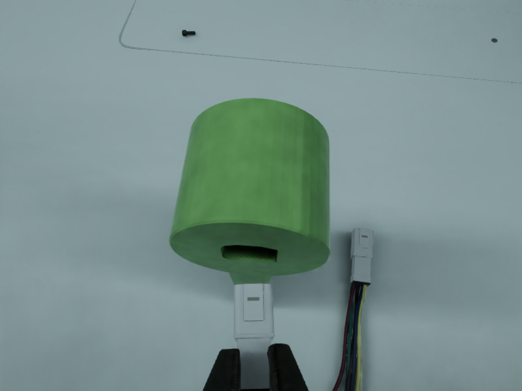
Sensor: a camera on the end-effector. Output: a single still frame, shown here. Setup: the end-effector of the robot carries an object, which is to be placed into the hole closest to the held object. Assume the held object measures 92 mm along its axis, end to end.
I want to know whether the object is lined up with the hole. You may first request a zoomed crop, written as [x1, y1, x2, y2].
[150, 191, 350, 391]
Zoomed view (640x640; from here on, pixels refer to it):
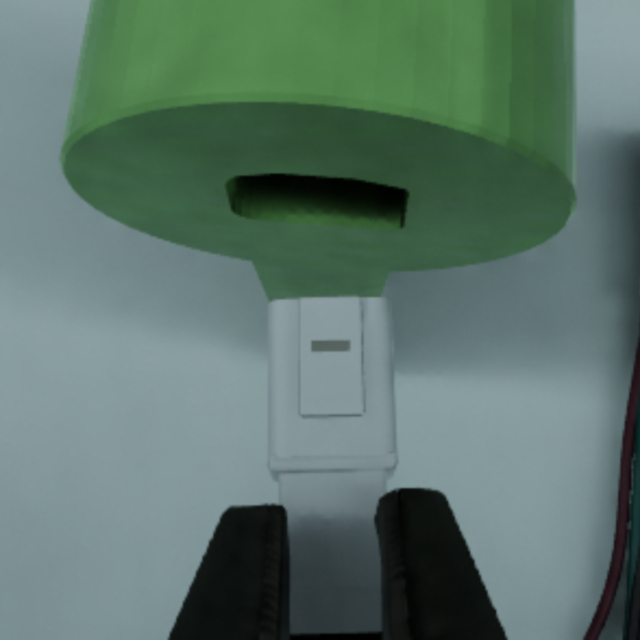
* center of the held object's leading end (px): (330, 305)
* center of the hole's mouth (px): (316, 201)
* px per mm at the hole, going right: 11.1
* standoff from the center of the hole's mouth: 8.5 mm
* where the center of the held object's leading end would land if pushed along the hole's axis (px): (338, 213)
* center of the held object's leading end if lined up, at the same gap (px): (308, 295)
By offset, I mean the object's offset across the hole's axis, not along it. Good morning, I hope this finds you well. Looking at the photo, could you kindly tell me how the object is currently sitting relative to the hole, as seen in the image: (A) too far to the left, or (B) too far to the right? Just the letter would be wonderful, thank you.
B
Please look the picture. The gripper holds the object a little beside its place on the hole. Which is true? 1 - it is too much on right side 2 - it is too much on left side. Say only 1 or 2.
1
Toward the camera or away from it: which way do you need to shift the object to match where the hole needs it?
Toward
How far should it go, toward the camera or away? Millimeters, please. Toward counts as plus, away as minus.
+2.8 mm
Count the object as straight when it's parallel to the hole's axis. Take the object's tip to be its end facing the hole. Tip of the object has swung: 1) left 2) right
1
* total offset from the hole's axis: 3.5 mm
